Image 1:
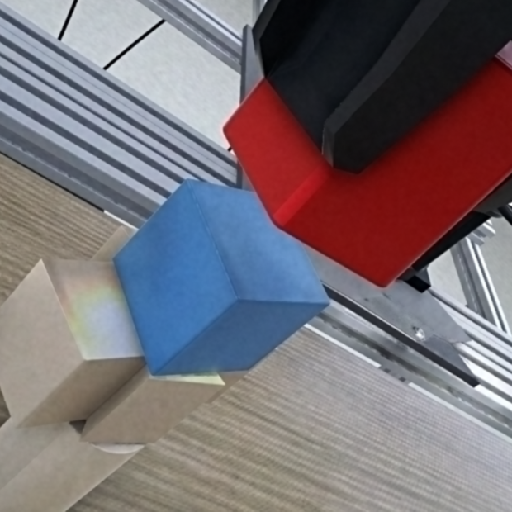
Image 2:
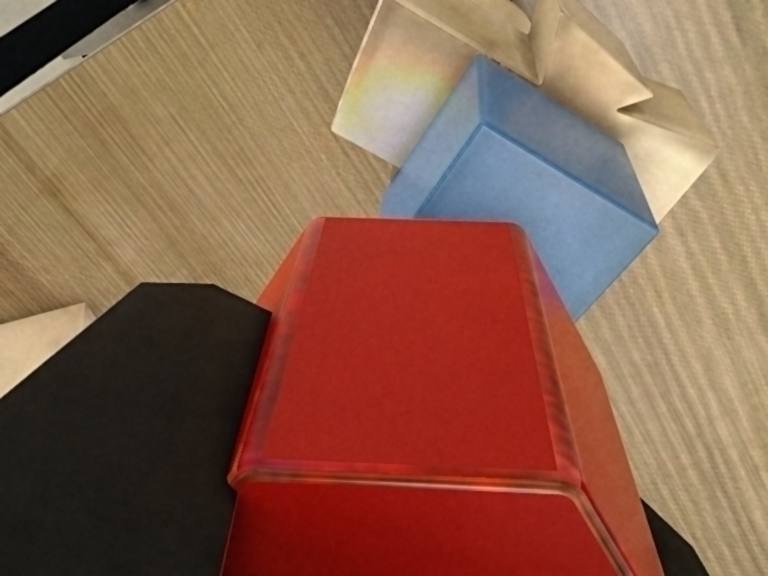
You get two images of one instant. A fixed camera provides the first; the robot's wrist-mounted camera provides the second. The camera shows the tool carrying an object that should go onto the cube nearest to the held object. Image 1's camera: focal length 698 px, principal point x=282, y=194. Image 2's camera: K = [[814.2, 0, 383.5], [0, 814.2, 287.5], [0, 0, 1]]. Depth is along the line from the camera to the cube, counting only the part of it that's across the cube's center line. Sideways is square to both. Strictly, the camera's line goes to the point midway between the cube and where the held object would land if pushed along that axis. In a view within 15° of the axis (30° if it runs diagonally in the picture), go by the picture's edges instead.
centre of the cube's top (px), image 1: x=261, y=241
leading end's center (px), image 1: x=319, y=193
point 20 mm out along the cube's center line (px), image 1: x=323, y=183
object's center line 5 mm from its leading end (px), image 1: x=336, y=174
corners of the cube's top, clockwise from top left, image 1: x=185, y=175, x=279, y=195, x=334, y=304, x=237, y=300
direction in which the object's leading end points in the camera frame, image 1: [-0.61, 0.67, 0.42]
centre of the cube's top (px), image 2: x=508, y=259
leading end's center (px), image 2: x=410, y=365
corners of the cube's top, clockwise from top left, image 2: x=481, y=119, x=664, y=231, x=529, y=376, x=363, y=286
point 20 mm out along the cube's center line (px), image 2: x=515, y=344
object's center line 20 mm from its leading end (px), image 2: x=406, y=482
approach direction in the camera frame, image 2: [0.08, -0.55, 0.83]
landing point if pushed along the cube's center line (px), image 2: x=419, y=262
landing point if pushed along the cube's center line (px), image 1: x=239, y=266
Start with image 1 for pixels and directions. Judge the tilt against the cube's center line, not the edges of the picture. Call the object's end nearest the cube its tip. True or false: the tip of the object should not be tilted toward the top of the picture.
False
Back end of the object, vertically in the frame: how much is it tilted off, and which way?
4°, up
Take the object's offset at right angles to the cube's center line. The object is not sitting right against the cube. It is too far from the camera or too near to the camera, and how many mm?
Too near to the camera, by 12.7 mm.
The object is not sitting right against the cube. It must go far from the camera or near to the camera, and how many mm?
Far from the camera, by 12.7 mm.
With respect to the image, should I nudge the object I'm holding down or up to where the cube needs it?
up
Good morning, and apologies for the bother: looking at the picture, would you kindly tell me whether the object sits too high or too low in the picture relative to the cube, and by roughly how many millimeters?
Too low, by 0.8 mm
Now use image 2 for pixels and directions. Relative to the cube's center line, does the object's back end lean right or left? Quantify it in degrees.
2° right
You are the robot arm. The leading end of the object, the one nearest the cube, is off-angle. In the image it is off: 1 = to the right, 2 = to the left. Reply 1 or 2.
2
